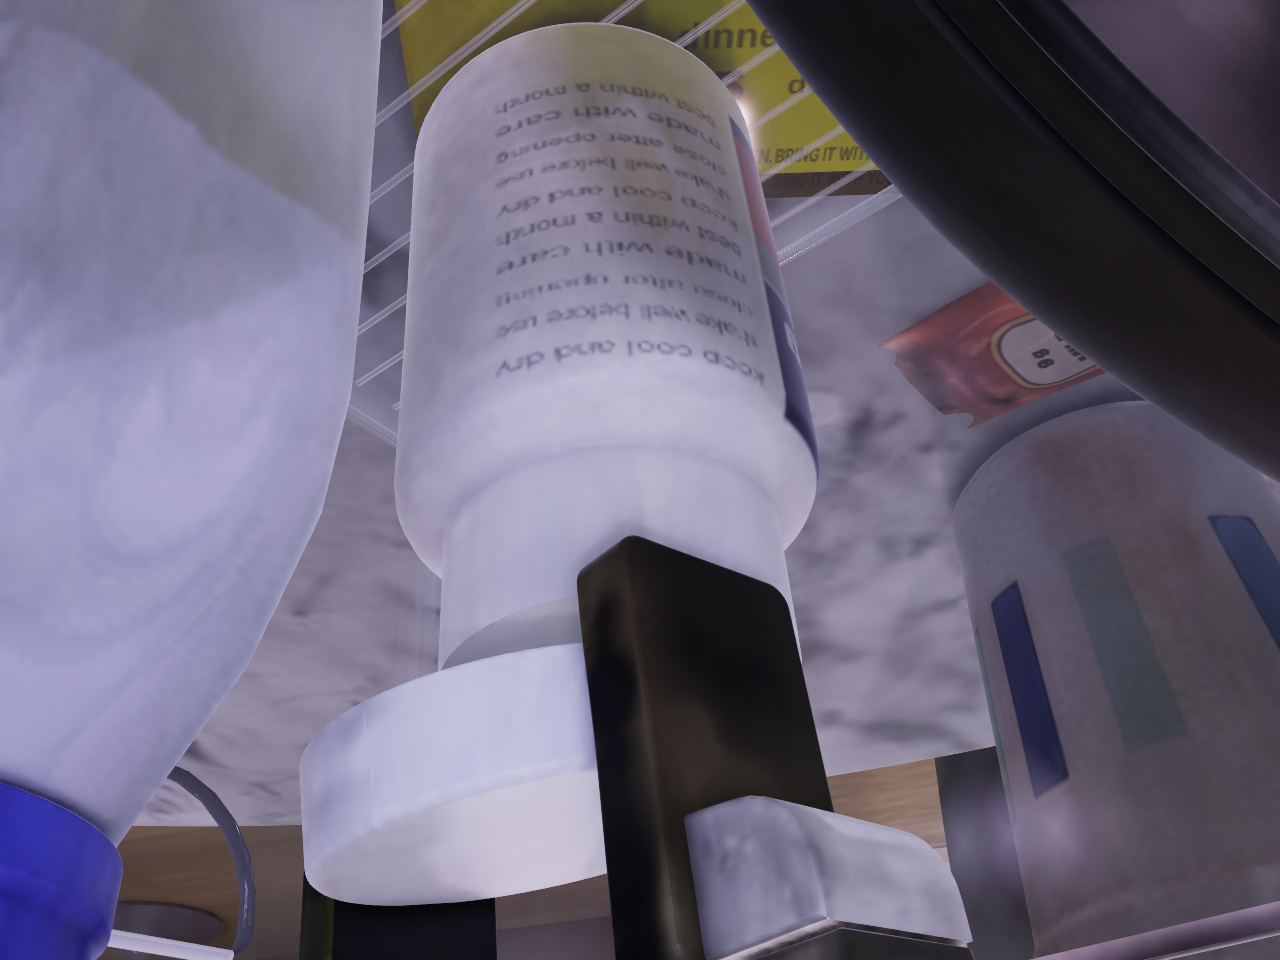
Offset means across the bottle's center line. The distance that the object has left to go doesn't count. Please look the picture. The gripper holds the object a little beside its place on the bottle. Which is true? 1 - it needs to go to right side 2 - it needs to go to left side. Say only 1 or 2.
1
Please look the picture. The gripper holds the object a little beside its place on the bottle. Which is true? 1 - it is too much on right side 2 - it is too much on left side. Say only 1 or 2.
2
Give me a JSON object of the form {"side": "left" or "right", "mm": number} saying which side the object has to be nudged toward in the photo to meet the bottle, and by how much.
{"side": "right", "mm": 10}
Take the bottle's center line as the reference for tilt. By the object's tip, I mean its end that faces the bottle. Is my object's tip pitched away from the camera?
No.
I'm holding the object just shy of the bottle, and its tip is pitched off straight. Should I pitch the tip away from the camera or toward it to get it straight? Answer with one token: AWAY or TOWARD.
AWAY
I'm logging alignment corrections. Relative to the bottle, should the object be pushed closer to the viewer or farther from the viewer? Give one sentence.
It should be pushed farther from the viewer.
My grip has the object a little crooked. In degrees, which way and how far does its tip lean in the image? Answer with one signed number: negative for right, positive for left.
8°
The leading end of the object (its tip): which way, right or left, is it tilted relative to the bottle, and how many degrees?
Left, 8°
